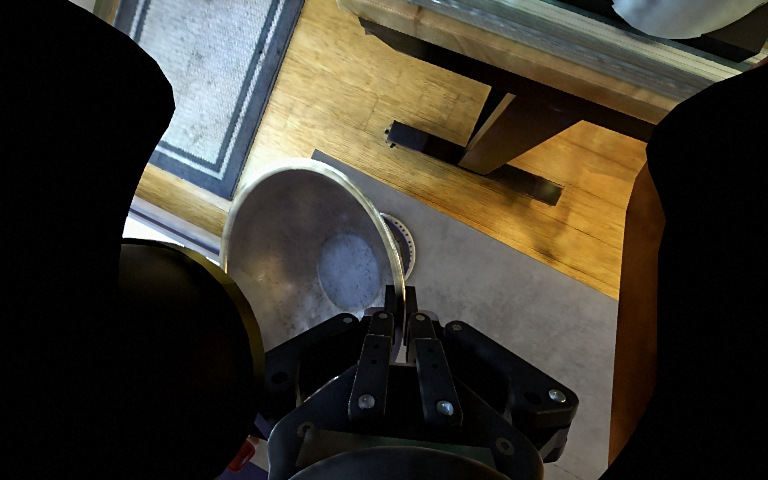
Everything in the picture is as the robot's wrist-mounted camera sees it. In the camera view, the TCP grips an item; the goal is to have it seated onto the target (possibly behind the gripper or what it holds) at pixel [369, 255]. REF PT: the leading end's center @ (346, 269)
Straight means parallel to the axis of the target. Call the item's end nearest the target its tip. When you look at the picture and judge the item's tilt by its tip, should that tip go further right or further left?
The tip should go further left.
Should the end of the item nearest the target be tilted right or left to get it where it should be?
left
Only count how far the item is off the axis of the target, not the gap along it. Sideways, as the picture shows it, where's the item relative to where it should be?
Too far left
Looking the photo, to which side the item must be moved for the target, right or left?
Right
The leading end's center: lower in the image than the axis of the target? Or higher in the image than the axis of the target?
Lower
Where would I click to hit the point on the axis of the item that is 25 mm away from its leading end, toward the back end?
(331, 273)
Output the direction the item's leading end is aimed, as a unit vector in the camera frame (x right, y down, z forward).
[0.49, -0.08, 0.87]
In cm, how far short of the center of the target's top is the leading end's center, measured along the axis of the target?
Hard to tell from nearly end-on: roughly 3.10 to 6.30 cm. A side view would help.
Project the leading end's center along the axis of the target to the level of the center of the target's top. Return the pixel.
(354, 263)
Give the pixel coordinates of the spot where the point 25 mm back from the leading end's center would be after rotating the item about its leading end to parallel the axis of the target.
(340, 274)
